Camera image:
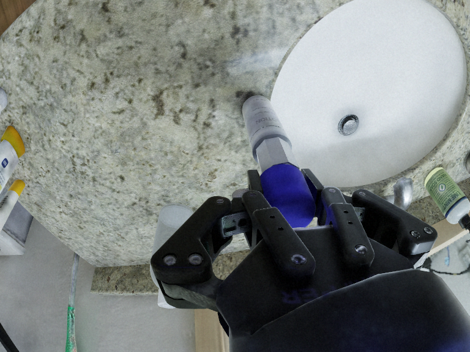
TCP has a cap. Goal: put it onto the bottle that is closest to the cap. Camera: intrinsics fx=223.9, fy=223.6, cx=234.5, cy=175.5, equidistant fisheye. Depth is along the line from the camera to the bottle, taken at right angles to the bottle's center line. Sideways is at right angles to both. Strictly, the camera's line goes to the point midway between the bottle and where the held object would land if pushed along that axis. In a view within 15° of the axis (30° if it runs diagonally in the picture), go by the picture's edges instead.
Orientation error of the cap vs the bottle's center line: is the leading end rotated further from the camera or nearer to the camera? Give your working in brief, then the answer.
Leading end at (280, 185)
30 mm back along its center line: (288, 212)
If it were straight, that would be at (291, 217)
The difference has a component of 4.9 px nearer to the camera
At about 0.86 px/mm, that's 4.9 / 0.86 = 5.7 mm
Its back end leans asin(5.7 / 30) = 11° that way, so its leading end points further from the camera
=> further
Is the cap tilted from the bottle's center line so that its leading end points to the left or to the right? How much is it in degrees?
1° right
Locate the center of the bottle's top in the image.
(281, 177)
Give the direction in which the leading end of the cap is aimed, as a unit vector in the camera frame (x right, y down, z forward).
[-0.01, -0.55, 0.84]
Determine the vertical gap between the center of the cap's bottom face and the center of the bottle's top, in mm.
7.9
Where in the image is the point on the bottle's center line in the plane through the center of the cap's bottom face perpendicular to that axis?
(284, 184)
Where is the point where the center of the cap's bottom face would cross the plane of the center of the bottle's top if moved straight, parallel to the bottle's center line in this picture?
(278, 177)
